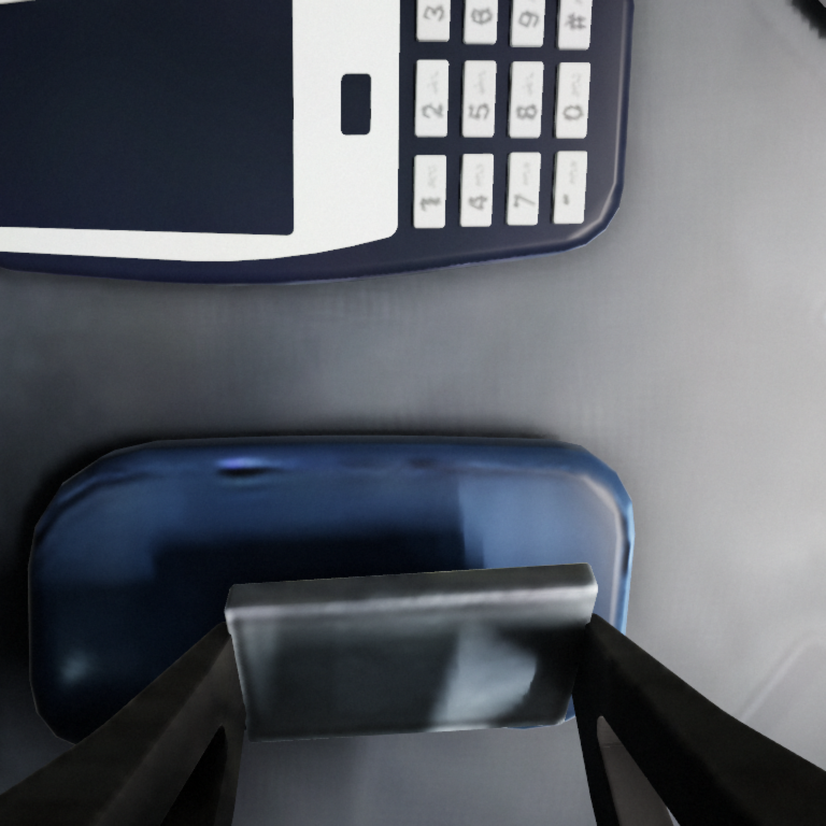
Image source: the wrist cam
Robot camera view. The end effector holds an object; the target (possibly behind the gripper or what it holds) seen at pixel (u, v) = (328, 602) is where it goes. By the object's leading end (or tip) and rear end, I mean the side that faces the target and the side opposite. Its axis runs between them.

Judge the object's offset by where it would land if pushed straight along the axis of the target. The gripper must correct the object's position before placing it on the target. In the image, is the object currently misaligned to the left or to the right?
To the right

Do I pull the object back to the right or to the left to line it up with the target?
left

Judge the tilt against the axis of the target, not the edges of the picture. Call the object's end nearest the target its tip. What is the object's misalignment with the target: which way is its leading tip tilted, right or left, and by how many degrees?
Left, 4 degrees

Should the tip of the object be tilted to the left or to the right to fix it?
The tip should be tilted to the right.

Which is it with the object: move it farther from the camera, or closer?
Move it farther from the camera, 4 mm.

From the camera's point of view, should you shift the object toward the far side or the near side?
The far side

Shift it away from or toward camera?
Away

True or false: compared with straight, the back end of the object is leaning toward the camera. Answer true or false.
false

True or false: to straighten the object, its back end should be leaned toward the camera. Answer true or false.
true
